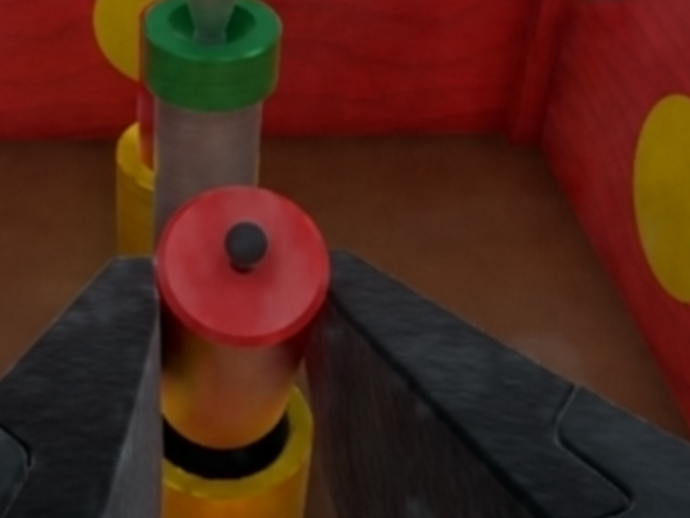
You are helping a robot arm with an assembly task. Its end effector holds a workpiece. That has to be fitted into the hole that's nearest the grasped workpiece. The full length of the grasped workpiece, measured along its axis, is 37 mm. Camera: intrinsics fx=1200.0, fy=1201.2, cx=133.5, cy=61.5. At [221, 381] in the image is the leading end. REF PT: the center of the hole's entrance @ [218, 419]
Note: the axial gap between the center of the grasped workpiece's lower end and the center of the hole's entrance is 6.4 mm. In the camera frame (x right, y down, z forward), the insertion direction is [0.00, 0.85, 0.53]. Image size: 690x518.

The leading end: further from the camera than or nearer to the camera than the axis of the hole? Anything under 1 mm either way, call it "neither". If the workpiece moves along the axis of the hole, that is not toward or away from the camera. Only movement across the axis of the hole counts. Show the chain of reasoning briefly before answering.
Leading end at [221, 381], hole at [218, 419]
Gap along the axis ≈ 6.4 mm
Pushed straight in, it lands at [218, 423]
Its miss has a component of 4.6 px nearer to the camera
Scale that way ≈ 7.37 px/mm
Offset = 4.6 / 7.37 = 0.6 mm
Answer: neither

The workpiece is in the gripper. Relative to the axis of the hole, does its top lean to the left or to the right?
Right

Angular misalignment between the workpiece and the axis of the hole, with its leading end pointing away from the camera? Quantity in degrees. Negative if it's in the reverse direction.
26
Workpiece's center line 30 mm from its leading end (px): [241, 270]
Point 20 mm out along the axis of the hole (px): [227, 278]
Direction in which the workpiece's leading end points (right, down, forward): [0.01, 0.53, 0.85]
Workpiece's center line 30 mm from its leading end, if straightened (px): [235, 146]
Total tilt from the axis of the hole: 26°
